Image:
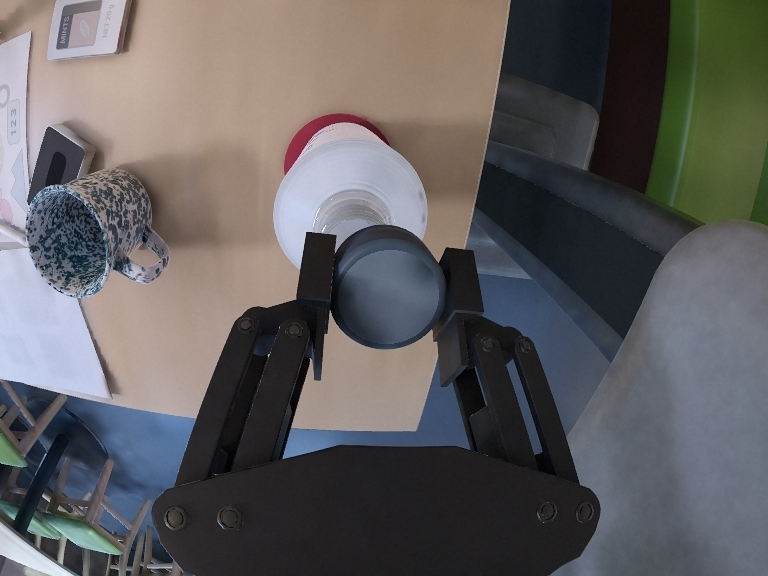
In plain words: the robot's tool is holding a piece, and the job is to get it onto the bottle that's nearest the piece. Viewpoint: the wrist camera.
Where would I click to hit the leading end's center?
(382, 276)
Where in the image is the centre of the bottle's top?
(356, 251)
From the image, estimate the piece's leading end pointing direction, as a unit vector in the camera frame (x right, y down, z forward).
[-0.10, -0.36, 0.93]
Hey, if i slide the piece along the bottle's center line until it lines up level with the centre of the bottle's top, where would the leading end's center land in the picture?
(376, 253)
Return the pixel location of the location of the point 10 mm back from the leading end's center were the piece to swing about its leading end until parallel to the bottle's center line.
(386, 292)
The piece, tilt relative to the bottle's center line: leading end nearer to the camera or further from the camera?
Further
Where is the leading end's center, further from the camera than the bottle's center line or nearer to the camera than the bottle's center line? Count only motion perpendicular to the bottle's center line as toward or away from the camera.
Further
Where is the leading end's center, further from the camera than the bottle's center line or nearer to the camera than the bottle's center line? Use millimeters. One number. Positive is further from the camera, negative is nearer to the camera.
2
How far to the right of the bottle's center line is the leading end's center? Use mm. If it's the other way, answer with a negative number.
6
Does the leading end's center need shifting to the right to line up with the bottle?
No
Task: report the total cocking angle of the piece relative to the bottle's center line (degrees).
7.4
